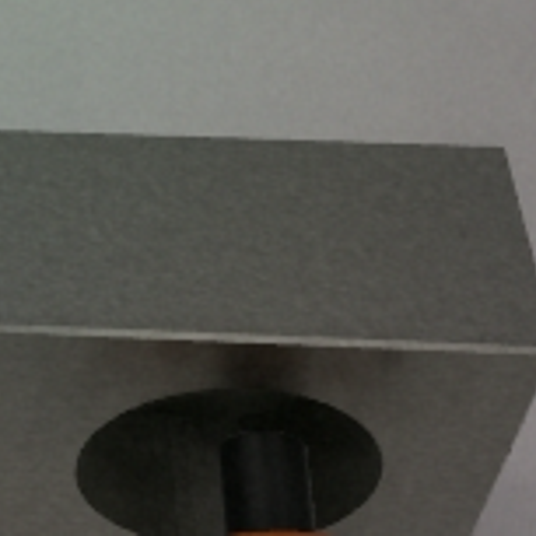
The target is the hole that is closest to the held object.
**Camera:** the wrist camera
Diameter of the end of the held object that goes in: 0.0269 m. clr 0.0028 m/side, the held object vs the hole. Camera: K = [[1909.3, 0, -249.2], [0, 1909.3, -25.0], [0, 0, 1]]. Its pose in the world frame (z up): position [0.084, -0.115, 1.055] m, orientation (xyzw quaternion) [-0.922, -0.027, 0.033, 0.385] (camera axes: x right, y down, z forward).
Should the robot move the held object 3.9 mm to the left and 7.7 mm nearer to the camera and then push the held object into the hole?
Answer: Not yet. That move goes the wrong way. Swing the held object's tail end 12° nearer to the camera, pivoting on its leading end. Move the held object 3.9 mm to the left and 7.7 mm further from the camera. Then push it straight in.

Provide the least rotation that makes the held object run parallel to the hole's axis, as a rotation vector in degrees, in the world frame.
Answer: [-12, 0, -1]

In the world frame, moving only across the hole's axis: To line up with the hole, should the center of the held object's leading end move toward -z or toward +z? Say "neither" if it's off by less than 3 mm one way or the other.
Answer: -z

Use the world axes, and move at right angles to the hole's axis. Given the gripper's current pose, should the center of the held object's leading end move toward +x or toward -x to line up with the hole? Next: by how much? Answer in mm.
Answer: 2.3 mm -x

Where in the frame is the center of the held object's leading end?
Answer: (261, 443)

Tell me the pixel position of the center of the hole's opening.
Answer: (227, 472)

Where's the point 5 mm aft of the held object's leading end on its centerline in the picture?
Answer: (265, 490)

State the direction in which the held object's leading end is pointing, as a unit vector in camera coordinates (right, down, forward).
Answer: [0.05, -0.83, 0.55]

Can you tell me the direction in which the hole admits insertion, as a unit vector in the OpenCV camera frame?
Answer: [0.08, -0.70, 0.71]

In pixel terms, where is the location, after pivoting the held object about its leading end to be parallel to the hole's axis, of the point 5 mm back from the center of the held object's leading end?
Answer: (266, 486)

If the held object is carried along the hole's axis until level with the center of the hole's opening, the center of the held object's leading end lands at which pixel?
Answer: (259, 431)
